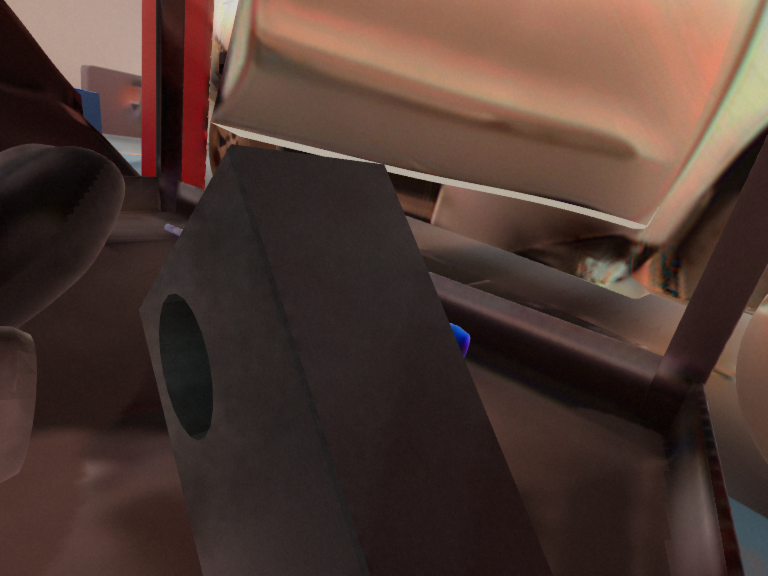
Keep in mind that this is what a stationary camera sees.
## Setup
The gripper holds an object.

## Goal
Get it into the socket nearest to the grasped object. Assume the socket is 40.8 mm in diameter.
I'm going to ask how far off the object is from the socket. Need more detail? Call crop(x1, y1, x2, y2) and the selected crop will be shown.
crop(0, 160, 300, 460)
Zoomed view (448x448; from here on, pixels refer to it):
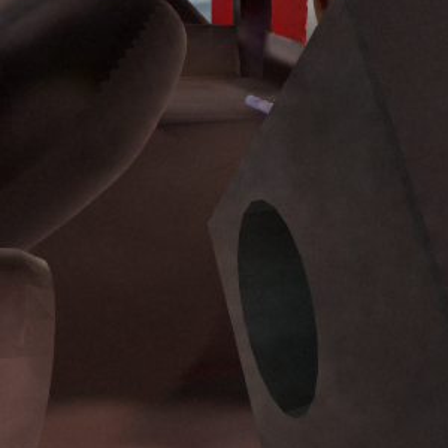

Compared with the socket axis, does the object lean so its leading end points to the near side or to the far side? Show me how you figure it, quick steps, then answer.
If it were straight, the object would be seen about 89° from end-on
It's seen about 81° from end-on
Its back end leans 89 - 81 = 8° to the near side, so its leading end points to the far side
=> far side

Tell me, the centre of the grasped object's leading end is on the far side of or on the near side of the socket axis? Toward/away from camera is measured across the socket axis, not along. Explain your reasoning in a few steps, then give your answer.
Leading end at (30, 362), socket at (273, 308)
Gap along the axis ≈ 33.6 mm
Pushed straight in, it lands at (238, 314)
Its miss has a component of 35.5 px to the far side
Scale that way ≈ 1.5 px/mm
Offset = 35.5 / 1.5 = 23.7 mm
=> far side

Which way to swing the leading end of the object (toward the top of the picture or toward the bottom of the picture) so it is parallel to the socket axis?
up
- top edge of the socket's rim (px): (252, 200)
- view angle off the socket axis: 73°
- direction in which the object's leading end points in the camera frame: [0.65, 0.10, 0.75]
